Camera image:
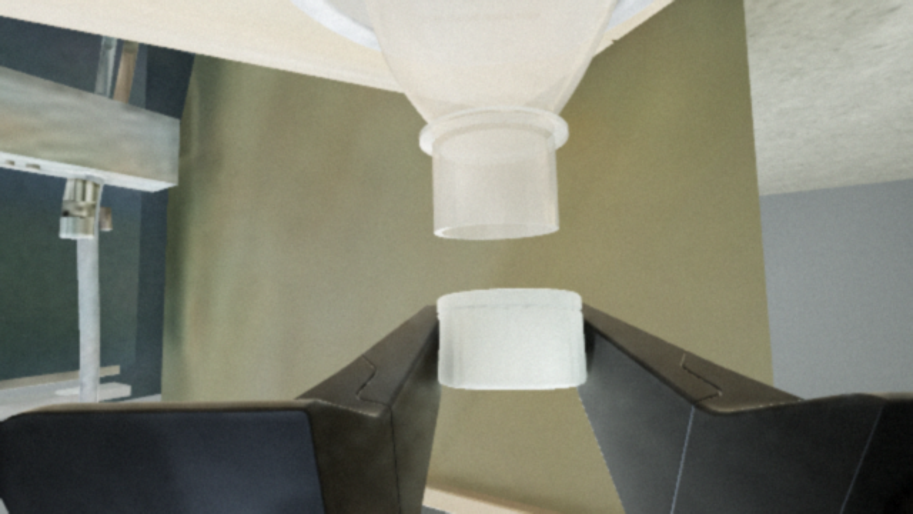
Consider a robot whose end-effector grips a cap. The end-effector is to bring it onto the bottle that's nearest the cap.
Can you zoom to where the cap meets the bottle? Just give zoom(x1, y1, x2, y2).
zoom(390, 190, 610, 410)
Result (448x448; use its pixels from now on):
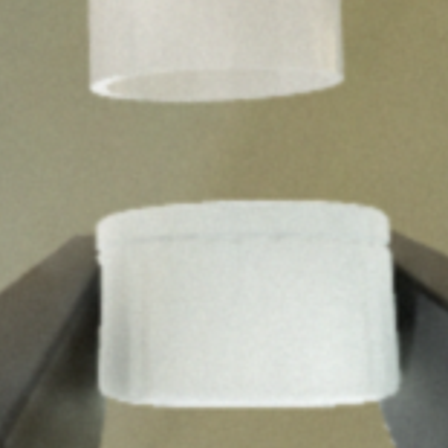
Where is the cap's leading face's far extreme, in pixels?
[239, 234]
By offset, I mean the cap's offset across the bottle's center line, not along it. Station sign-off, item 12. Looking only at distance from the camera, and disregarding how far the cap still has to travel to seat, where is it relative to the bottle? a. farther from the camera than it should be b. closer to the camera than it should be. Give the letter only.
a
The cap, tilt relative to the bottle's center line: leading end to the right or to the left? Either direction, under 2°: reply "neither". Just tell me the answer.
neither
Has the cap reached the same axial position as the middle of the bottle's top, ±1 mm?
No
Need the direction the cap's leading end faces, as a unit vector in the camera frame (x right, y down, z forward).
[-0.01, -0.98, 0.21]
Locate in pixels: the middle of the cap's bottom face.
[239, 220]
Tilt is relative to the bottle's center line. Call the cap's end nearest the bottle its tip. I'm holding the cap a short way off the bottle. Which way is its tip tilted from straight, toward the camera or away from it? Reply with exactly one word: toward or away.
away
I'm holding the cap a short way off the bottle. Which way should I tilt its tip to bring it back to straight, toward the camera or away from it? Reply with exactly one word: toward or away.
toward
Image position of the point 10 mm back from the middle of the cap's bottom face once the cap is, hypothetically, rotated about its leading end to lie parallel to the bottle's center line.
[242, 309]
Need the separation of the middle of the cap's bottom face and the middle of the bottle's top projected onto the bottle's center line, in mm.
13
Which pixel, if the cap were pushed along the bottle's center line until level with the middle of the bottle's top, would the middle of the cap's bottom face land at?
[236, 102]
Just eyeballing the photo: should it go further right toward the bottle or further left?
It should go further left.
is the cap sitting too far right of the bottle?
yes
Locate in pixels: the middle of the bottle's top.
[215, 86]
